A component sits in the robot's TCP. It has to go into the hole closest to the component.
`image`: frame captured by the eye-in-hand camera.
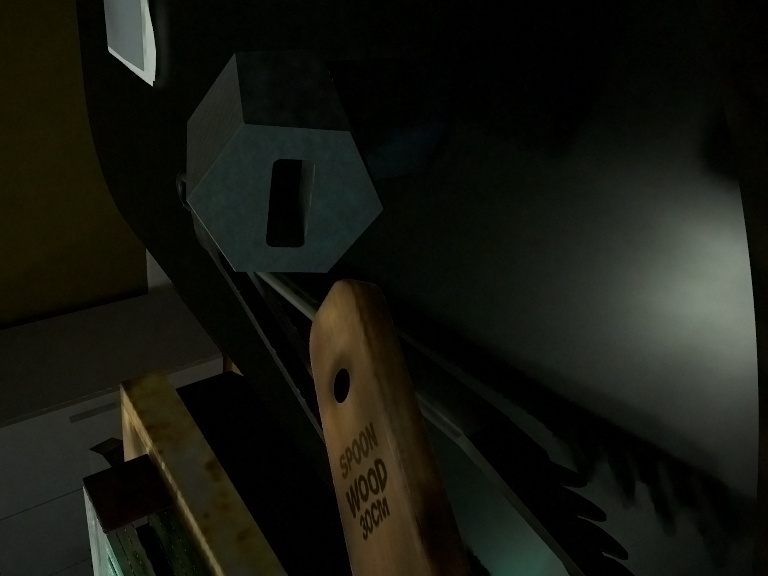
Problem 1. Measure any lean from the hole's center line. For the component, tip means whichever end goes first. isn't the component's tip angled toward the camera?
yes
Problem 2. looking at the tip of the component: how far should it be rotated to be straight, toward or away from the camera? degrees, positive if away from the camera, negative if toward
+7.3°
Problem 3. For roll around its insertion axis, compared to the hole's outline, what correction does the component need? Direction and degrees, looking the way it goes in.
Counterclockwise 15.2°
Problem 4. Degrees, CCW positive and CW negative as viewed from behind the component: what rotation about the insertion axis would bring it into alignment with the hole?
15.2°
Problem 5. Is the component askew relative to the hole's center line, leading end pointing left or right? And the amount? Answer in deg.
0.2° left
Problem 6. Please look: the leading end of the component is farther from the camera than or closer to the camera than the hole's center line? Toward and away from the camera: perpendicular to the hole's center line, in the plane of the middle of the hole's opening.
farther
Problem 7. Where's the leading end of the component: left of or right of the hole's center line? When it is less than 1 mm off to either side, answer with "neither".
right
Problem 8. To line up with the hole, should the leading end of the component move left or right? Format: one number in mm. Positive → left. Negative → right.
5.8
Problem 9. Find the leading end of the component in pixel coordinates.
(338,298)
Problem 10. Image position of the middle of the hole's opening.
(289,205)
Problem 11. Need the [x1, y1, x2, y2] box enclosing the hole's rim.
[265, 158, 316, 247]
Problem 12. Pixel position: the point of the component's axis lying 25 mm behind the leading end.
(364,402)
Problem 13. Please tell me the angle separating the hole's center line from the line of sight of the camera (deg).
33.1
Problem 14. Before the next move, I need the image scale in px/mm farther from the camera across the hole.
3.7
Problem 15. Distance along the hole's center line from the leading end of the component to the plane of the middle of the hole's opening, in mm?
29.9 mm
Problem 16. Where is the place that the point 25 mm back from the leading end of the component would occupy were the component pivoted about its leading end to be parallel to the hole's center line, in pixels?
(362,392)
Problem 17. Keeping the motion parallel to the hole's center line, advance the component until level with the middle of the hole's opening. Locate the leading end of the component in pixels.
(318,216)
